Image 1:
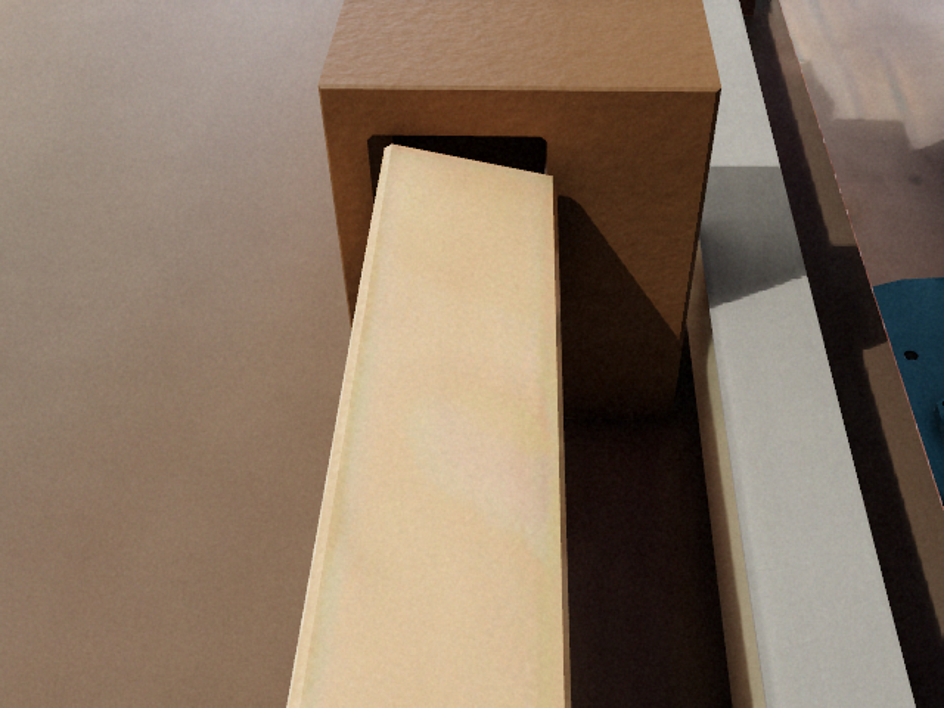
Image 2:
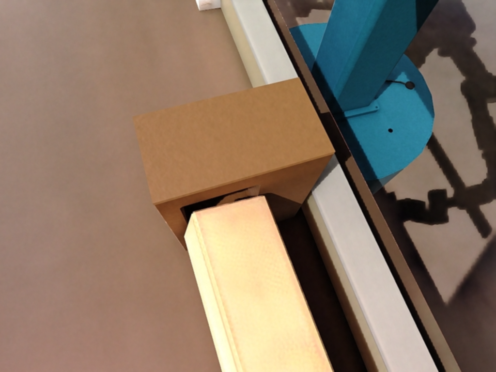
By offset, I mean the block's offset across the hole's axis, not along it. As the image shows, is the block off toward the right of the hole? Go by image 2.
No
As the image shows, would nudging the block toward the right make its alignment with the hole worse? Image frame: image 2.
No
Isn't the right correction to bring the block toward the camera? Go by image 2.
Yes
